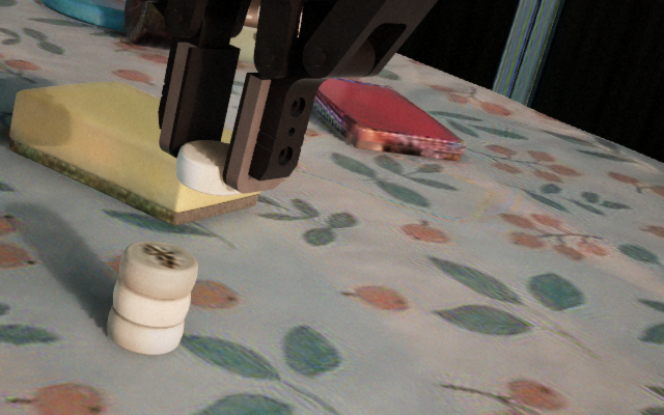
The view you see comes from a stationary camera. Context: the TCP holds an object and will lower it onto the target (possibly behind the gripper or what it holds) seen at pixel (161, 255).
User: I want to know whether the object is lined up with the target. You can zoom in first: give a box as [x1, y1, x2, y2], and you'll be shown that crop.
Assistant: [100, 80, 350, 330]
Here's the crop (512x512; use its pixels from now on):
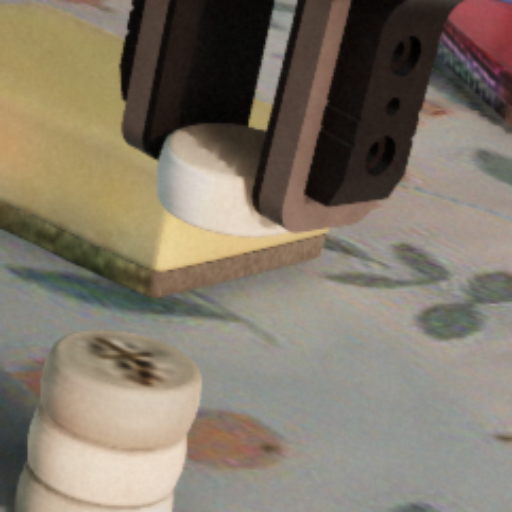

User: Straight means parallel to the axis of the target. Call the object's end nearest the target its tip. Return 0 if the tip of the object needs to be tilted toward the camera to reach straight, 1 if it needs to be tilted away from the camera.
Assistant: 0

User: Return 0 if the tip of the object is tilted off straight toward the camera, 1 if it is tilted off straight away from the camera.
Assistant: 1

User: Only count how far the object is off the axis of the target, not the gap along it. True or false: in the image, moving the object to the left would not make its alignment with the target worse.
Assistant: True

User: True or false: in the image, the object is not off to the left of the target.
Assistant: True

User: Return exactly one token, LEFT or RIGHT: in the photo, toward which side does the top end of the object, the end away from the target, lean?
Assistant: LEFT

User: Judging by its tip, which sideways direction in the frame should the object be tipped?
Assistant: Left

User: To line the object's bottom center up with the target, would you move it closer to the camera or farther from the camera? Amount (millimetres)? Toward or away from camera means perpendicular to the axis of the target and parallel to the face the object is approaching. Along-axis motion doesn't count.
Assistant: 12 mm closer

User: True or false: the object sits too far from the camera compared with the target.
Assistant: True
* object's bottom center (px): (231, 208)
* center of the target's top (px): (127, 359)
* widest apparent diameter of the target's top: 152 px
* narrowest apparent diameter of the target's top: 60 px
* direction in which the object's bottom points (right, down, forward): [-0.19, 0.90, 0.40]
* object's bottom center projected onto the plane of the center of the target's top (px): (199, 345)
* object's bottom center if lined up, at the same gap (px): (158, 216)
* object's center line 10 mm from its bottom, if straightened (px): (244, 149)
